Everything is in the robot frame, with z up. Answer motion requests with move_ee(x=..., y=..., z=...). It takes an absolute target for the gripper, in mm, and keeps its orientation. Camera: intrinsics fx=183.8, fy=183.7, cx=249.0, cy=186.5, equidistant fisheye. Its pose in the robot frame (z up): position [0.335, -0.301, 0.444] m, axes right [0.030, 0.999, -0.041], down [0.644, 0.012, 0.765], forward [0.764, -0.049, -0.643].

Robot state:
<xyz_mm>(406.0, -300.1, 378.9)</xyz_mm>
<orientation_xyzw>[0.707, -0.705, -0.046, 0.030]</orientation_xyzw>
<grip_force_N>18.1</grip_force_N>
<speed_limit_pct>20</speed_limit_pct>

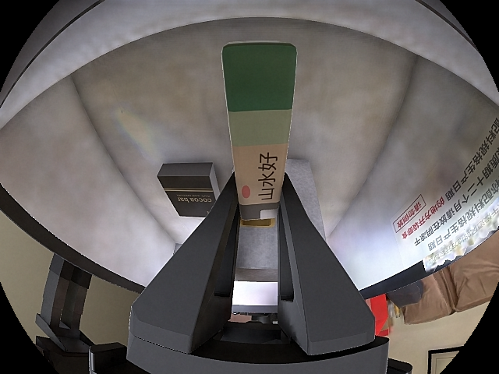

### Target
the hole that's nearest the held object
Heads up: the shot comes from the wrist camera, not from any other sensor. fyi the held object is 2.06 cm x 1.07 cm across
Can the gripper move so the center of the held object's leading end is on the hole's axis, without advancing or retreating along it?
move_ee(x=406.0, y=-301.9, z=372.2)
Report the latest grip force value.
18.1 N
